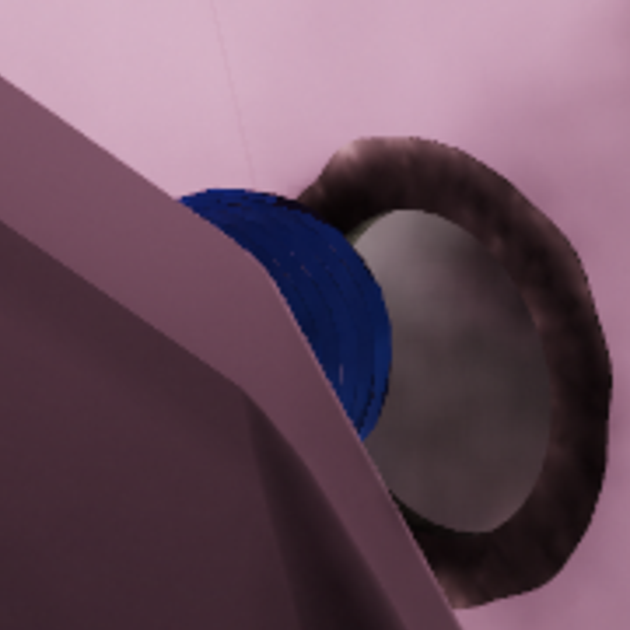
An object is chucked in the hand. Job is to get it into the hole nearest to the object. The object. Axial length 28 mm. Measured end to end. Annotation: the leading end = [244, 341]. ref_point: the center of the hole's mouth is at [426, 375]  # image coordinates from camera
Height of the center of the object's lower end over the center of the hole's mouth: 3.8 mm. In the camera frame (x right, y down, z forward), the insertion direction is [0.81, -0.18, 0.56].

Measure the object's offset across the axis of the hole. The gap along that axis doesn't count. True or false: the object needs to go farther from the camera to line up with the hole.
False
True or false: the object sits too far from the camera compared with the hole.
True
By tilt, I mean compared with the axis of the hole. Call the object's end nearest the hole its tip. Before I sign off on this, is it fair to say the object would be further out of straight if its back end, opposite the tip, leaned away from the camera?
No
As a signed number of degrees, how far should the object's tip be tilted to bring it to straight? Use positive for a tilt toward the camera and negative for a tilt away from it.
+27.1°
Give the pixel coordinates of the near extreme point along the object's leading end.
[387, 297]
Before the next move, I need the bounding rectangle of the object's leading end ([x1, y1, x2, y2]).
[101, 187, 392, 494]
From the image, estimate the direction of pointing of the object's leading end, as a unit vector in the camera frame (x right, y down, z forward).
[0.46, -0.12, 0.88]
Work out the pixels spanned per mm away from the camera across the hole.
26.2
